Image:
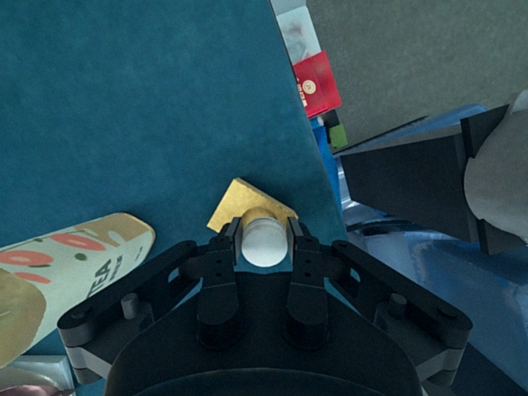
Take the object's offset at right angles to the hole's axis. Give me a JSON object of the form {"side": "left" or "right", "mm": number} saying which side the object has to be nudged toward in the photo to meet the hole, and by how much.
{"side": "left", "mm": 6.3}
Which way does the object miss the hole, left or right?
right
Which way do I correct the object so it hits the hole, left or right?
left
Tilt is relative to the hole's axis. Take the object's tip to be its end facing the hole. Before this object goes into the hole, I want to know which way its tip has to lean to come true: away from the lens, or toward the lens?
Away from the lens
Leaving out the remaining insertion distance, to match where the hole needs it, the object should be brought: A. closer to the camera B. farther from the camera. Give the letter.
B
